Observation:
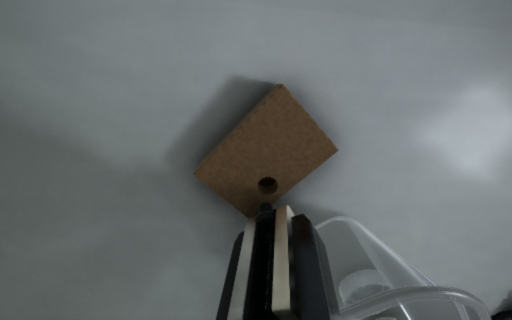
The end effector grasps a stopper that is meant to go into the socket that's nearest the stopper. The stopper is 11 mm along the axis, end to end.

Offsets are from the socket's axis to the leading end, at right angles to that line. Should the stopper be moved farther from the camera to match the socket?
No
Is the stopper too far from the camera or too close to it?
Too far from the camera, by 8.3 mm.
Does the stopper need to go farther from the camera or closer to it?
Closer to the camera, by 8.3 mm.
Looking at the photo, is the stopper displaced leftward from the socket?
Yes
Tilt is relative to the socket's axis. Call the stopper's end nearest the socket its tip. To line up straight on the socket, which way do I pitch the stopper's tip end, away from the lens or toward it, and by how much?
Away from the lens, 9°
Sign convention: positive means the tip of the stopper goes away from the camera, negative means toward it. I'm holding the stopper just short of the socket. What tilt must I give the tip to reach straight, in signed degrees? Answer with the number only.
9
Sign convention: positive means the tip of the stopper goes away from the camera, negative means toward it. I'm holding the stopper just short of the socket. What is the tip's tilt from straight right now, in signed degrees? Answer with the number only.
-9
